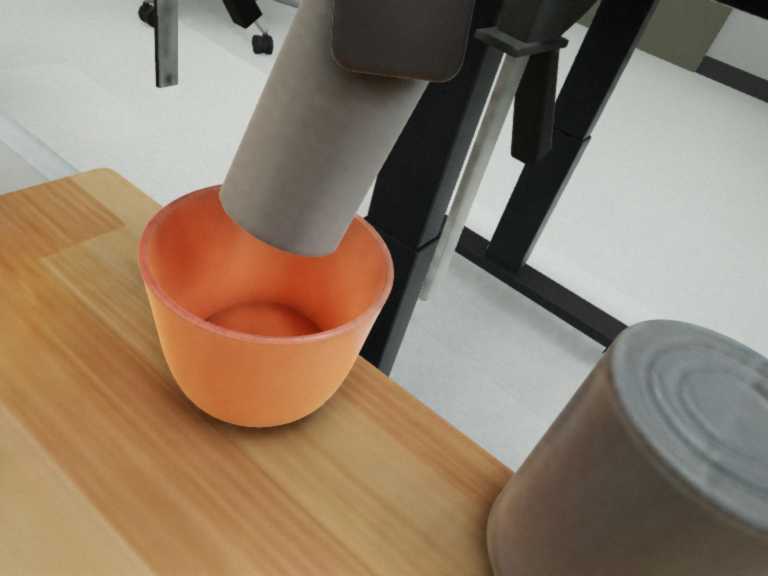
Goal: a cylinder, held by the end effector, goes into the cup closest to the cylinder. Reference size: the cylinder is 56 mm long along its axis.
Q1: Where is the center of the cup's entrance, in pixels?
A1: [273, 249]
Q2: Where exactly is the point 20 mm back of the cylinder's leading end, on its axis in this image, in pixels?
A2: [318, 141]
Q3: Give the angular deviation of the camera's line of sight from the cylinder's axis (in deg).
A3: 66
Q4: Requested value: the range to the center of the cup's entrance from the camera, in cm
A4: 12.8 cm
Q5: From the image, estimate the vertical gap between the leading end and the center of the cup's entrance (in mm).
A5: 8.7
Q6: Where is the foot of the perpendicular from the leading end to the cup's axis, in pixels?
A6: [277, 218]
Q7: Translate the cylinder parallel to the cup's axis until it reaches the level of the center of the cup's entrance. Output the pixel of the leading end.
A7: [276, 250]
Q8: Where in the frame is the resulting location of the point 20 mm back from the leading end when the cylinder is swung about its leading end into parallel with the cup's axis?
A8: [289, 138]
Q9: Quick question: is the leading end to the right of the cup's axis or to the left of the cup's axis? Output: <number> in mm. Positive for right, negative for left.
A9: +0.6
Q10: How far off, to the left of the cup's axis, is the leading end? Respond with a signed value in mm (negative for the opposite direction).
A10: -0.6
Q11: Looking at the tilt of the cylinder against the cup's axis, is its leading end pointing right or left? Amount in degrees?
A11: 17° left
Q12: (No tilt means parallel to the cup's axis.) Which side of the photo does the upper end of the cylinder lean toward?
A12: The right.
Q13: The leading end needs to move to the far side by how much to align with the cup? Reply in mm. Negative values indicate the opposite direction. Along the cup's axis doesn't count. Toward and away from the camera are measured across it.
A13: +0.3
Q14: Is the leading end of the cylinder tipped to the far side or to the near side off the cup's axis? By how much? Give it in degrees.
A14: 10° to the near side
